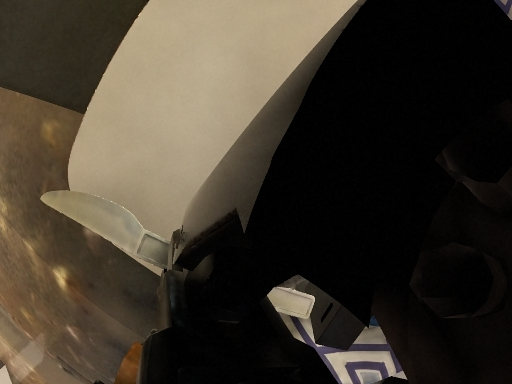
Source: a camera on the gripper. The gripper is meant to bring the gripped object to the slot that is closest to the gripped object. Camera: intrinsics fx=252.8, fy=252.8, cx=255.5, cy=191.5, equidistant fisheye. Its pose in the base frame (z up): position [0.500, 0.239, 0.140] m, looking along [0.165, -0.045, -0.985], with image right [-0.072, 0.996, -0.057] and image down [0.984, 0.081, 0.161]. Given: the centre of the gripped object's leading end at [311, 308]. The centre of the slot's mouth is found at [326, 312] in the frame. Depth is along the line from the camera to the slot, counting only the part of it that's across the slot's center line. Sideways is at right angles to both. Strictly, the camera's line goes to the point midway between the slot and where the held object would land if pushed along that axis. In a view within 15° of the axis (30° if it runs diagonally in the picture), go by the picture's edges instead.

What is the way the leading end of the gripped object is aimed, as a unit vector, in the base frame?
[0.28, 0.96, 0.01]
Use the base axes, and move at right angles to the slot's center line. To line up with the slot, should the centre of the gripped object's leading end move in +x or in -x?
+x
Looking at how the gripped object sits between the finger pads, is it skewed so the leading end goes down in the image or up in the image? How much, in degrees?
up, 1°
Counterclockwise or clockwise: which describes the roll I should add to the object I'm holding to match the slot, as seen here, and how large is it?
Clockwise, 28°.
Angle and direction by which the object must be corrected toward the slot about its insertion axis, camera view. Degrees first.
28° clockwise
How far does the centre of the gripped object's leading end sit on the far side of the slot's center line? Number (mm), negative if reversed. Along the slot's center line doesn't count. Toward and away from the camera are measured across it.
-7.2
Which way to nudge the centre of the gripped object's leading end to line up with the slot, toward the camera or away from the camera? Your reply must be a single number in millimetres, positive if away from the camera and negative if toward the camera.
7.2
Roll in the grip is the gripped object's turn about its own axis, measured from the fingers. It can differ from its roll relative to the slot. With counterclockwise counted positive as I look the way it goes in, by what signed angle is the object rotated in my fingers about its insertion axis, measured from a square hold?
24°
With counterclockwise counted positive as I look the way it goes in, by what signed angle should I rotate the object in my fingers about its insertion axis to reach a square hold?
-24°
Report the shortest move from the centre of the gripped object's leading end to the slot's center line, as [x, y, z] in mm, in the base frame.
[3.5, -1.1, -6.2]
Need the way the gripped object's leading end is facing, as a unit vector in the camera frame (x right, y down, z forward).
[0.93, 0.36, 0.00]
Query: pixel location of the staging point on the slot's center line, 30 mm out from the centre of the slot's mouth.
[266, 293]
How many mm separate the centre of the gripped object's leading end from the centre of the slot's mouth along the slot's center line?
10.9 mm
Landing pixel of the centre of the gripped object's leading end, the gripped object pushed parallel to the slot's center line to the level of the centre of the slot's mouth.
[333, 314]
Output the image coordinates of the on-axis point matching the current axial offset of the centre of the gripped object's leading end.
[305, 306]
